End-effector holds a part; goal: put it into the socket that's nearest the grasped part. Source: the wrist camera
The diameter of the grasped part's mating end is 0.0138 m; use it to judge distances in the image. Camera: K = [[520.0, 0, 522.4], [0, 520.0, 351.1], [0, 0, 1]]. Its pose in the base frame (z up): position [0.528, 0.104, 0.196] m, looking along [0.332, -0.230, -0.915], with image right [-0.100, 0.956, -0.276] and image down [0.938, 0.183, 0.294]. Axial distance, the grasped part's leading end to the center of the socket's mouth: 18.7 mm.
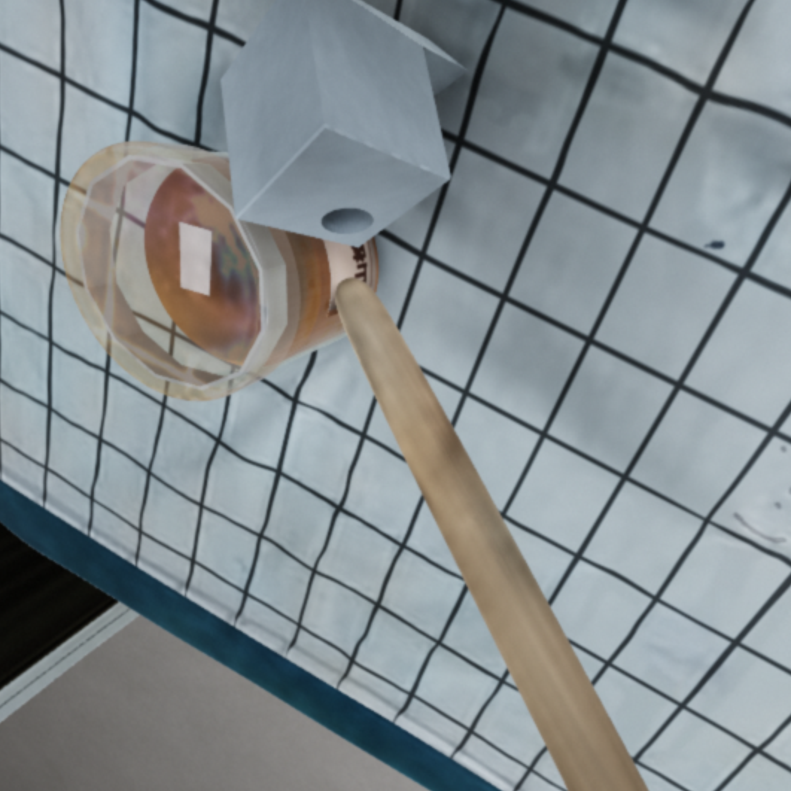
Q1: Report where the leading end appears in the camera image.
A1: (347, 283)
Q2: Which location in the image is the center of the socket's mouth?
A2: (347, 221)
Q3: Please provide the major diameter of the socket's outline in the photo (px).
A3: 52 px
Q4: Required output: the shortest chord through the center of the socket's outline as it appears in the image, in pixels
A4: 26 px
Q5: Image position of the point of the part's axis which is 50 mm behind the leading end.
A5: (425, 435)
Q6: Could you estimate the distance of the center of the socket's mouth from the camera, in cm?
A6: 16.6 cm
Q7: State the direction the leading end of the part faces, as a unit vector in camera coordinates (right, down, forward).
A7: [-0.50, -0.83, 0.25]
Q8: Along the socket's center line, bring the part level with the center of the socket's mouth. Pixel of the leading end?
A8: (338, 226)
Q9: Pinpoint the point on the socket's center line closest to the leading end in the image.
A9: (357, 279)
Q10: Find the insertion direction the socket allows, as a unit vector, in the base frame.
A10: [-0.79, -0.44, -0.43]
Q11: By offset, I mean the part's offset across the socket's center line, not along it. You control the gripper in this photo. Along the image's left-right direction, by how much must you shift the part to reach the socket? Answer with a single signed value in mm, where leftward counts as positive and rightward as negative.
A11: -2.8 mm
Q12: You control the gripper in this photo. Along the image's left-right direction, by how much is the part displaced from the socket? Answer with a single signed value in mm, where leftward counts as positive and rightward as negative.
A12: +2.8 mm
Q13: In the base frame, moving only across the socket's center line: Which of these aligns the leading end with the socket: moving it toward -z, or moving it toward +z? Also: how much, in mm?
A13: 0.0 mm
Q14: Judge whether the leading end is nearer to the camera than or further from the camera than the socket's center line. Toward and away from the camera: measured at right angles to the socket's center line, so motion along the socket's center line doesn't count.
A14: further
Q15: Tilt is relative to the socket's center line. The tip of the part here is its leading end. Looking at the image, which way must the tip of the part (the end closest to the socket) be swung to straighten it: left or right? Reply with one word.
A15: right
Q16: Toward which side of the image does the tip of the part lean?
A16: Left
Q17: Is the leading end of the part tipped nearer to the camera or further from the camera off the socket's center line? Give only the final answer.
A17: further
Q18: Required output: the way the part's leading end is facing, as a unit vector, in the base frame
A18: [-0.65, -0.68, -0.33]
